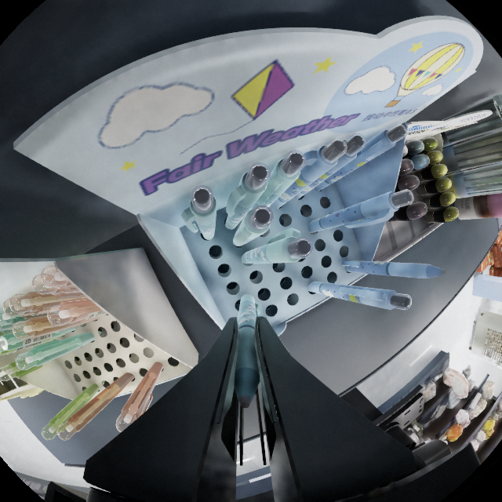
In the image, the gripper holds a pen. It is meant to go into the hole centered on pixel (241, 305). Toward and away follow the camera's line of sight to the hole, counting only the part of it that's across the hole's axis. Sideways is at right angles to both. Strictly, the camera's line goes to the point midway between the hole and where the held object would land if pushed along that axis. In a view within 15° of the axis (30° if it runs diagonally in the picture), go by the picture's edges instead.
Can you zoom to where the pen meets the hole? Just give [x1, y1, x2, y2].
[190, 240, 290, 340]
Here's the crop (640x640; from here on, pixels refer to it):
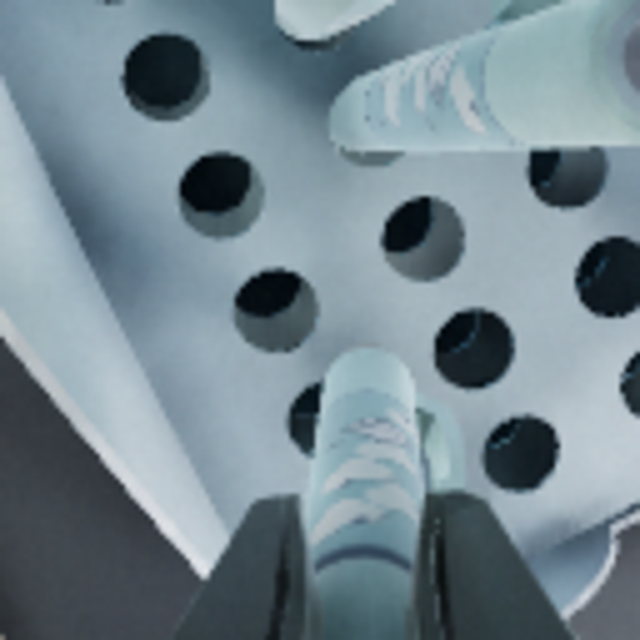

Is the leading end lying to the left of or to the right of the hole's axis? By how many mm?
right, 7.7 mm

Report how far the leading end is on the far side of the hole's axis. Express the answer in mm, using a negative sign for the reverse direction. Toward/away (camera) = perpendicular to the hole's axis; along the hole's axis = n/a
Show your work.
Leading end at (368, 370), hole at (329, 421)
Gap along the axis ≈ 1.7 mm
Pushed straight in, it lands at (367, 367)
Its miss has a component of 33.9 px nearer to the camera
Scale that way ≈ 7.01 px/mm
Offset = 33.9 / 7.01 = 4.8 mm
Answer: -4.8
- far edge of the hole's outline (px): (346, 458)
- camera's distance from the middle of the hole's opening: 19.6 cm
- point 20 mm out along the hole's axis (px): (348, 469)
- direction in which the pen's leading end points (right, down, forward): [-0.01, 0.00, 1.00]
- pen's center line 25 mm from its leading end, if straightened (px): (398, 425)
